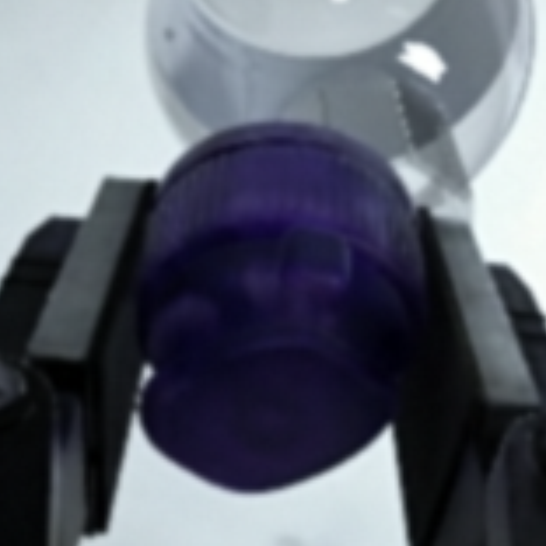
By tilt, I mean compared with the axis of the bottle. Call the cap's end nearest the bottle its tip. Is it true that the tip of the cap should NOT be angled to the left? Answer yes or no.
no
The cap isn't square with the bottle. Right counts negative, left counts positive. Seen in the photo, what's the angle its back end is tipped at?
4°
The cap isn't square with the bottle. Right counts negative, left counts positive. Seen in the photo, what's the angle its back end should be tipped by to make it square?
-4°
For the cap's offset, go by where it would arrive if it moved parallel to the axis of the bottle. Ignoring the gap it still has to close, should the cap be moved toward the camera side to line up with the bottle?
No
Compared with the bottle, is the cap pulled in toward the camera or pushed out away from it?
Pulled in
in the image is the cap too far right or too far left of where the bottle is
too far left
